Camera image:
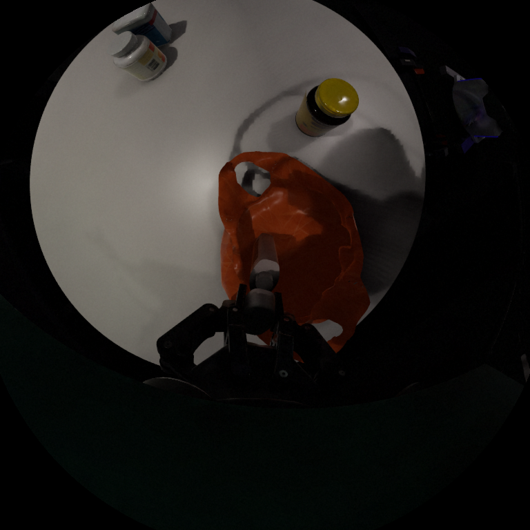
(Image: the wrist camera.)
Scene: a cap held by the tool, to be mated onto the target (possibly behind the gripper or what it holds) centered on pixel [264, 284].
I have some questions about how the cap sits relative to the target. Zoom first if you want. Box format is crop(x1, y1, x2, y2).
crop(200, 250, 300, 350)
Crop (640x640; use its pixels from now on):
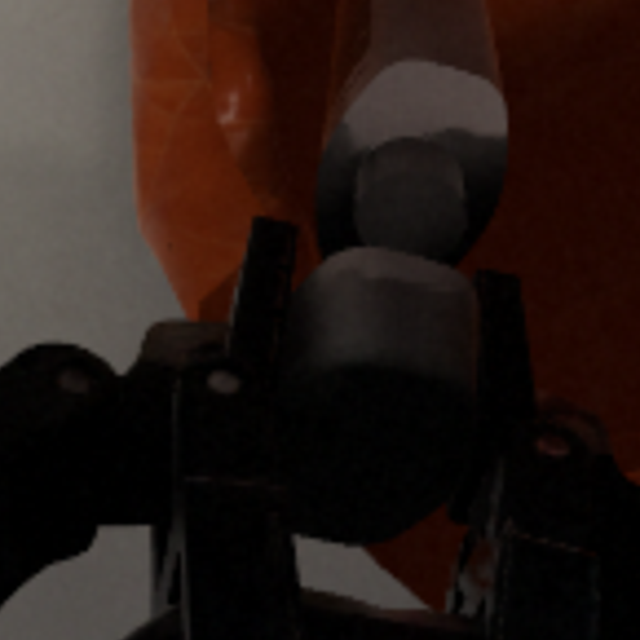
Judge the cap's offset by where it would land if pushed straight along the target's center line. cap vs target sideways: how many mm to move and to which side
6.5 mm, right
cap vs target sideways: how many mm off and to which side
6.5 mm, left
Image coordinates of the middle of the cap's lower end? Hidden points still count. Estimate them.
(368, 353)
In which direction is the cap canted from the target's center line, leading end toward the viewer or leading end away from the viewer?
toward
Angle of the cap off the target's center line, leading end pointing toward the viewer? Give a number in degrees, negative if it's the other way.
12.3
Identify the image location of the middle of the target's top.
(410, 220)
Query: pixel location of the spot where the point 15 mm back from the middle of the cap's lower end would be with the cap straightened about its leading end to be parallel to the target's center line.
(367, 417)
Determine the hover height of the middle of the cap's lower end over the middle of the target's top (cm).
2.10 cm
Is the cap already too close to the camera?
No
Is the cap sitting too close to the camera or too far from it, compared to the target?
Too far
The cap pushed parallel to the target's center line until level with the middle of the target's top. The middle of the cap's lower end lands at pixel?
(370, 275)
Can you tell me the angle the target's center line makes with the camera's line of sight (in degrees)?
31.5°
